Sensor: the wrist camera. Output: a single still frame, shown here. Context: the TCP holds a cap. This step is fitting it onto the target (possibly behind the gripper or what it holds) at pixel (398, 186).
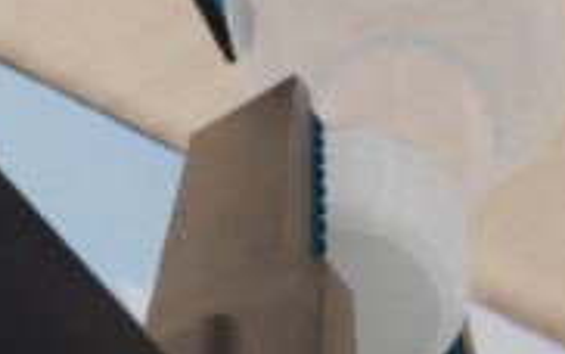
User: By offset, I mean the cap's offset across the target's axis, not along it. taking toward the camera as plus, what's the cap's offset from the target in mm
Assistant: -2.6 mm

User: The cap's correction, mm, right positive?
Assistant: 6.8 mm

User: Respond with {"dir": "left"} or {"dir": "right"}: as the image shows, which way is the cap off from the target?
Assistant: {"dir": "left"}

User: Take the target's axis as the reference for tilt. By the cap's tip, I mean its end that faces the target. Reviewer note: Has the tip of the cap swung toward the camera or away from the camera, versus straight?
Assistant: The tip has swung 6° toward the camera.

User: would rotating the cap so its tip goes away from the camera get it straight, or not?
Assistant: yes
